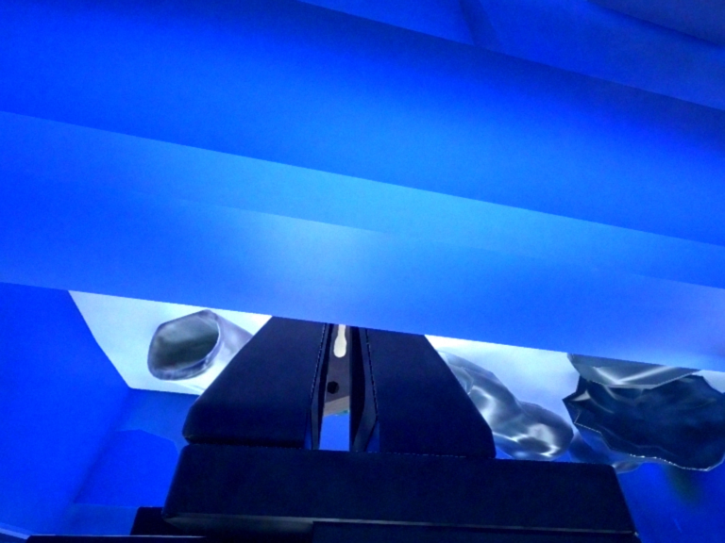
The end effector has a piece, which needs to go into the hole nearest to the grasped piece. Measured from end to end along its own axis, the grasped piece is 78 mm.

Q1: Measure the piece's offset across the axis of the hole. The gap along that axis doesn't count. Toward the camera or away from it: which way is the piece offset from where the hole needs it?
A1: Away

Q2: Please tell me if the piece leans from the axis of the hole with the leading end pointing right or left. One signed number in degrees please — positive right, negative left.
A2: 7
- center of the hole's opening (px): x=332, y=387
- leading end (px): x=339, y=355
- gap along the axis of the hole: 15.4 mm
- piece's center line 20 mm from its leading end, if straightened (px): x=347, y=331
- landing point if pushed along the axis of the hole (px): x=334, y=371
